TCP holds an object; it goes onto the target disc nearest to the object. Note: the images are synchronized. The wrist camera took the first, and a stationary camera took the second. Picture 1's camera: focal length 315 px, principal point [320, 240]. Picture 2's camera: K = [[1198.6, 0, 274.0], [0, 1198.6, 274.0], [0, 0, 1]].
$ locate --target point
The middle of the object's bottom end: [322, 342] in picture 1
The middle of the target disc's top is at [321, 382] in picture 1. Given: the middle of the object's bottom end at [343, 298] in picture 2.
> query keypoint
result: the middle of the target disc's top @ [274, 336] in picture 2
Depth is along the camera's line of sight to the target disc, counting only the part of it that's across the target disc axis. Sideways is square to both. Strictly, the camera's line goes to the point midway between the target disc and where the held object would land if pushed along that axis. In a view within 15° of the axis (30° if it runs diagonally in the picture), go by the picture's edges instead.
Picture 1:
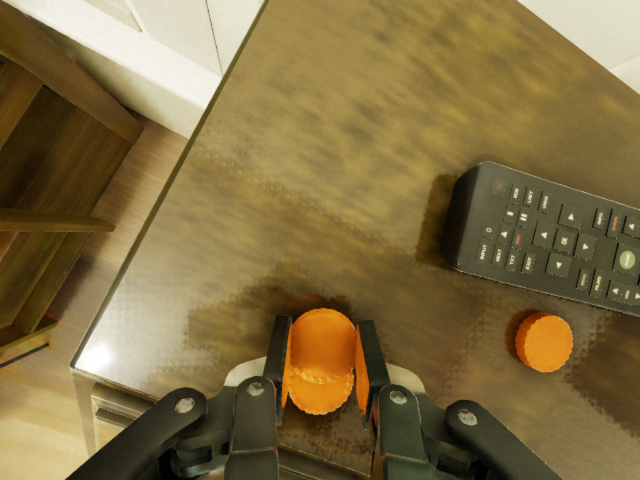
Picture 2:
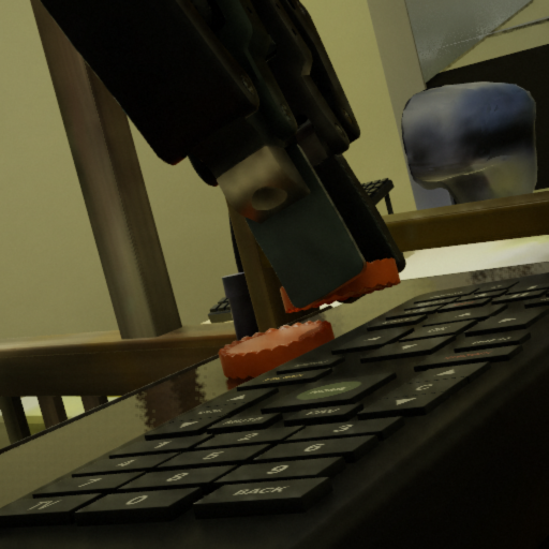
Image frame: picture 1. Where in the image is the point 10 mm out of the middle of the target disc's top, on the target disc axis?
[325, 392]
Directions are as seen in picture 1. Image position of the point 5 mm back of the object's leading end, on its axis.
[322, 347]
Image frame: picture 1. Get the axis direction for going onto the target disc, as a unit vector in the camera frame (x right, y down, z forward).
[-0.19, -0.03, 0.98]
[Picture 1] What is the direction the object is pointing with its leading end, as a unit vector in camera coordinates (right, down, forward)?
[0.00, -0.09, 1.00]
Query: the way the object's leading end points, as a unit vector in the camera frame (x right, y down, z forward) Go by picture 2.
[0.25, 0.97, -0.08]
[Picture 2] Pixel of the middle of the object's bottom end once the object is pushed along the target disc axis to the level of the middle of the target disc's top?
[349, 321]
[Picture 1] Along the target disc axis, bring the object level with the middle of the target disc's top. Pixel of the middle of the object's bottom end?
[320, 337]
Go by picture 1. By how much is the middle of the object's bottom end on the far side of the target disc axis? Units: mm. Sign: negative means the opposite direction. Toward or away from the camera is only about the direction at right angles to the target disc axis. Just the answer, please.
-19.8
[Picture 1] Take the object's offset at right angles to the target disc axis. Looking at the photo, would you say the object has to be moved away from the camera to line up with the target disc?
Yes
